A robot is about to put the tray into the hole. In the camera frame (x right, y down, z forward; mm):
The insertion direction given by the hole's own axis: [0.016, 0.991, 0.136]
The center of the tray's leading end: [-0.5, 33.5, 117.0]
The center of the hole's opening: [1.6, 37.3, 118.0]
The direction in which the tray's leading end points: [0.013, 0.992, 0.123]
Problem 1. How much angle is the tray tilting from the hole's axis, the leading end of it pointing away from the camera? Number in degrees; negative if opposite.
-1
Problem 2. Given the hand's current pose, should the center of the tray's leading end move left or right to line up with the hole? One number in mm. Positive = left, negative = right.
-2.1
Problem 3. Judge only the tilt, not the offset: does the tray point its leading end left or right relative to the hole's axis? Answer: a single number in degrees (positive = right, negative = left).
0
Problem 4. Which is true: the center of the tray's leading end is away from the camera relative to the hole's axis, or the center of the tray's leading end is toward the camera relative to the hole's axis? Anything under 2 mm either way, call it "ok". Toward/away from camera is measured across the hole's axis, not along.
ok
